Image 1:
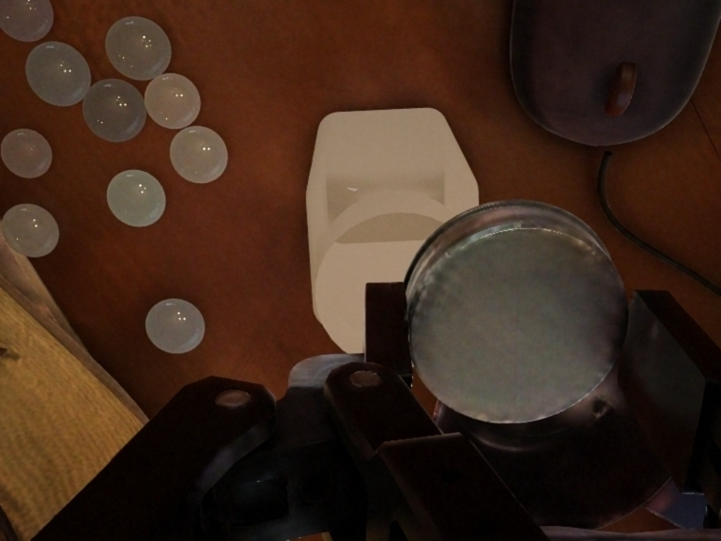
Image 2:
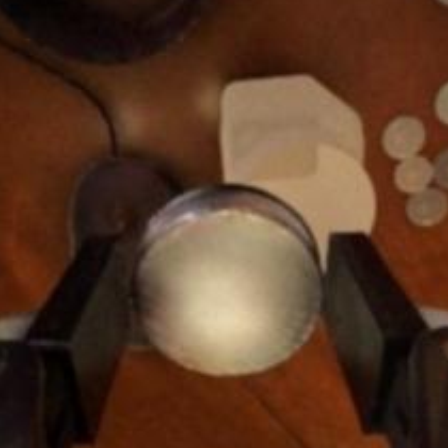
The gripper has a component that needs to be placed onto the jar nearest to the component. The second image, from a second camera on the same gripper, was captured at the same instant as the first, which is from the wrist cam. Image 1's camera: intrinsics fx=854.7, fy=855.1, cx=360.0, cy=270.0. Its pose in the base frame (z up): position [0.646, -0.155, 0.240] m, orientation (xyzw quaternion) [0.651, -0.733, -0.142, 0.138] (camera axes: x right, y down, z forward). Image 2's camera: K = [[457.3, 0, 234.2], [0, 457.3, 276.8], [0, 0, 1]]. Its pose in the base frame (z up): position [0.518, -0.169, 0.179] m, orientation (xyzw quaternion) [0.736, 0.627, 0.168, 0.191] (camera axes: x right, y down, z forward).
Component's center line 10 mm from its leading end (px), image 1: (516, 326)
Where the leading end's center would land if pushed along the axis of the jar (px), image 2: (228, 240)
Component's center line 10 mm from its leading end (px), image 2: (227, 295)
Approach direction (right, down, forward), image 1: [-0.02, -0.39, 0.92]
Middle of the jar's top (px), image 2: (304, 216)

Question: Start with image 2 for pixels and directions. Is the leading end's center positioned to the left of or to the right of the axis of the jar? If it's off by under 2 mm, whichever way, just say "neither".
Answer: Left

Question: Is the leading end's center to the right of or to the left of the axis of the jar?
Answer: Left
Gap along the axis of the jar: 19 mm
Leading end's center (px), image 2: (227, 273)
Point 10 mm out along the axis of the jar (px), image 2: (310, 232)
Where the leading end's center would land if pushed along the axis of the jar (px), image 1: (492, 267)
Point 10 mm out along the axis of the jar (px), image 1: (401, 312)
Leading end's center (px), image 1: (507, 303)

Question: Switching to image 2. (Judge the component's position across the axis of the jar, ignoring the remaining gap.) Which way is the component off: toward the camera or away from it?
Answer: Away from the camera, 3 mm.
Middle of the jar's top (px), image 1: (399, 293)
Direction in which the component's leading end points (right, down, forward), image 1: [-0.02, -0.40, 0.92]

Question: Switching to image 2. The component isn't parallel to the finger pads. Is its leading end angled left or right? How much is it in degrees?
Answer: Right, 0.4 degrees

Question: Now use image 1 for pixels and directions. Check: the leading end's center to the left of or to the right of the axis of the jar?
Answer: Right

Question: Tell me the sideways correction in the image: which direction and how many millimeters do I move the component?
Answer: Left, 21 mm
